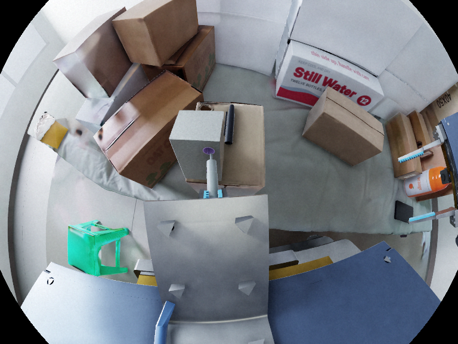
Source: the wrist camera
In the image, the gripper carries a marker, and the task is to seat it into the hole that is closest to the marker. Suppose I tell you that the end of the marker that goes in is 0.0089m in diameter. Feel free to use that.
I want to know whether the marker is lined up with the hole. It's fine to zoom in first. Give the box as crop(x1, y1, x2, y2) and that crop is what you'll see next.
crop(170, 100, 270, 200)
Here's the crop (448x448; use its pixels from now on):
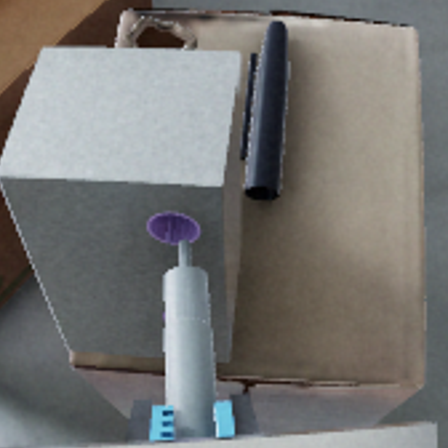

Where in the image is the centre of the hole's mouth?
(173, 228)

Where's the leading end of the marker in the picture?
(184, 240)

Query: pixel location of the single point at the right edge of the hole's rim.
(197, 232)

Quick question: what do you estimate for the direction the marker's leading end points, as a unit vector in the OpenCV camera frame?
[-0.09, -0.88, 0.47]

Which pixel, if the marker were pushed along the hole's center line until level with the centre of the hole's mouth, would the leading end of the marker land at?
(186, 227)

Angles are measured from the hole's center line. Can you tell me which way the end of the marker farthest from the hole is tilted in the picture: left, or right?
Right

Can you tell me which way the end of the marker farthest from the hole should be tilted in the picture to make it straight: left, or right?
Left

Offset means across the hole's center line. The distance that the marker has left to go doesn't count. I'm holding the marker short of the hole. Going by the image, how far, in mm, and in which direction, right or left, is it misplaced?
3 mm, right

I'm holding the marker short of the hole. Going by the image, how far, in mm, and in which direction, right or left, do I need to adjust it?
3 mm, left

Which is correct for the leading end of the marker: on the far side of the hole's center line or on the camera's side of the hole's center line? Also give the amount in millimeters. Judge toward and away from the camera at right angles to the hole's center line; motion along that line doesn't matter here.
camera's side, 1 mm
